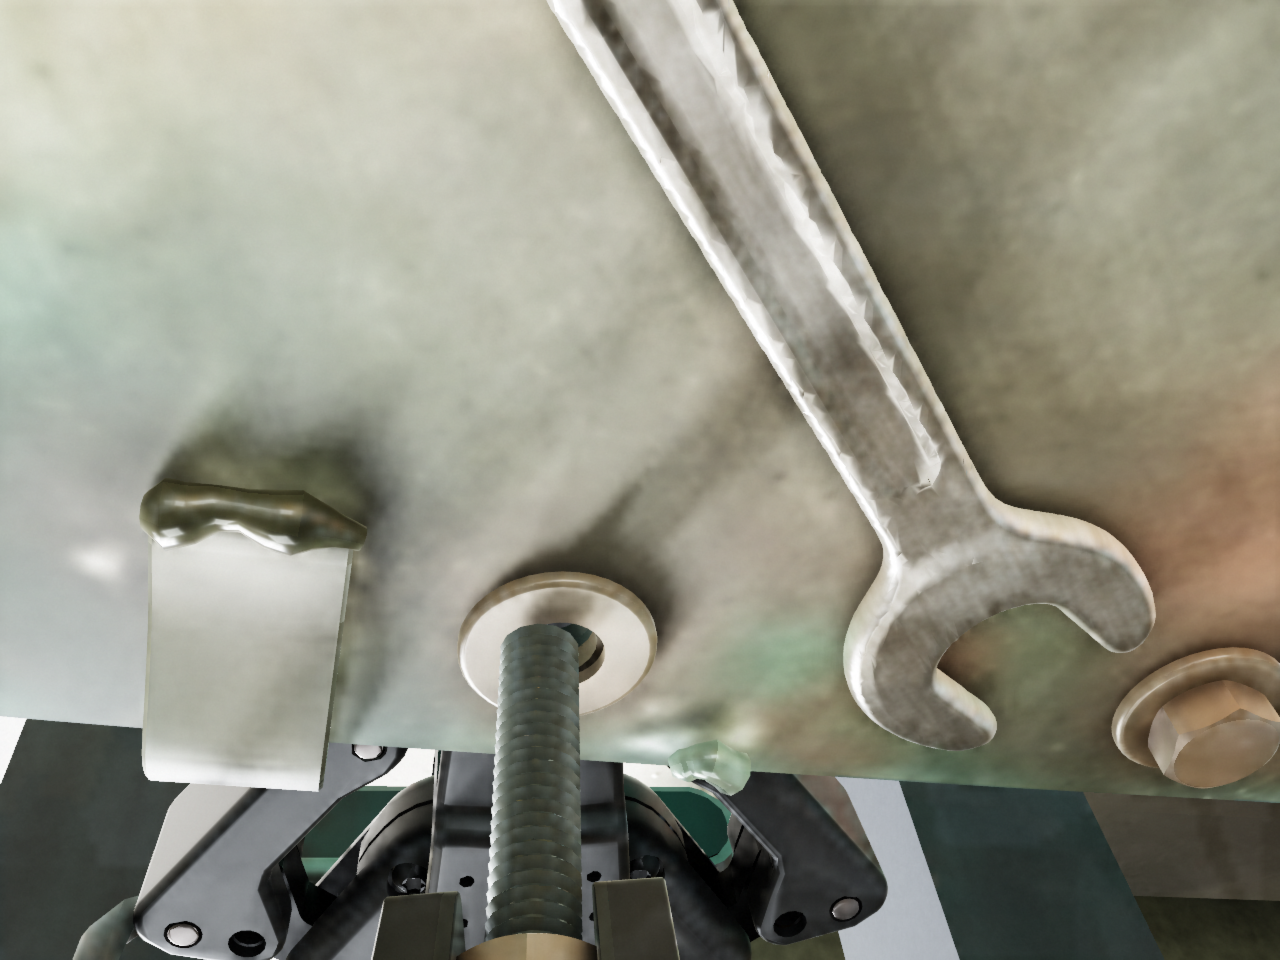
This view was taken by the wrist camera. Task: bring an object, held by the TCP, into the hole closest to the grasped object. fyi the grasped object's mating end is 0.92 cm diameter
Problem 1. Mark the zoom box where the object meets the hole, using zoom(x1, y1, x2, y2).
zoom(330, 520, 750, 940)
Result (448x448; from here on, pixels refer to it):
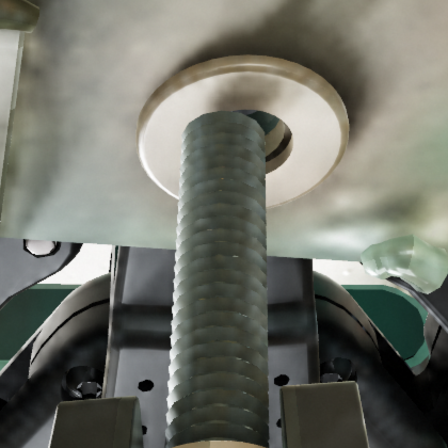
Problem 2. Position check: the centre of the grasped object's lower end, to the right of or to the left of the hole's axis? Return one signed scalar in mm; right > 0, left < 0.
-2.1
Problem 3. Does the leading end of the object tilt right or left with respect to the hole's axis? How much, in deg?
3 degrees right
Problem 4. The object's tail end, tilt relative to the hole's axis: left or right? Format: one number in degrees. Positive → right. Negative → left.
-3
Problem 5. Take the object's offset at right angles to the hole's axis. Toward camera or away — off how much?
3.3 mm toward the camera.
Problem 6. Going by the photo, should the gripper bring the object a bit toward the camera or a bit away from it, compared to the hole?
A bit away from the camera, 3.3 mm.
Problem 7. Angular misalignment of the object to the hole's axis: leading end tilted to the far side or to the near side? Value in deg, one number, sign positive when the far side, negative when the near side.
-1
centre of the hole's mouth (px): (243, 144)
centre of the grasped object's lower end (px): (223, 134)
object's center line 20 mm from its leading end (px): (220, 287)
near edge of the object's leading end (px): (221, 105)
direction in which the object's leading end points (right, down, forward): [-0.05, -0.63, 0.78]
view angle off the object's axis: 47 degrees
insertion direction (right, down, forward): [-0.10, -0.61, 0.78]
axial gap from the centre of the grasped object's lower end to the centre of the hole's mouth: 1.5 mm
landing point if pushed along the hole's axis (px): (223, 124)
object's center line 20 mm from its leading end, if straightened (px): (231, 284)
